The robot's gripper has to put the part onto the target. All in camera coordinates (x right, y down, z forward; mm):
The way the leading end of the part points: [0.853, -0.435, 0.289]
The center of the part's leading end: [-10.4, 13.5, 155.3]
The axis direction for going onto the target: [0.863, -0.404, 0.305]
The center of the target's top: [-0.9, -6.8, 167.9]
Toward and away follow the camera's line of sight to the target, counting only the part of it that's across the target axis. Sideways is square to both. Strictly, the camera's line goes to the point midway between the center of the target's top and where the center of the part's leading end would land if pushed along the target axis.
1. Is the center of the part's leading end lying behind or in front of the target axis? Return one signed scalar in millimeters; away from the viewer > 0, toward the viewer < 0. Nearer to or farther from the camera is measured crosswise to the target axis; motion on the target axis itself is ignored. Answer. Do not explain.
-6.7

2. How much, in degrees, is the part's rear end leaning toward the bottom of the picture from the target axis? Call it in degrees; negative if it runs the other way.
2

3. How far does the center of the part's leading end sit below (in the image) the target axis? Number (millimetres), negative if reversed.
14.5

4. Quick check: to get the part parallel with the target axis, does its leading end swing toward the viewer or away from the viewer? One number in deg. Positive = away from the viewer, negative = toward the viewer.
1
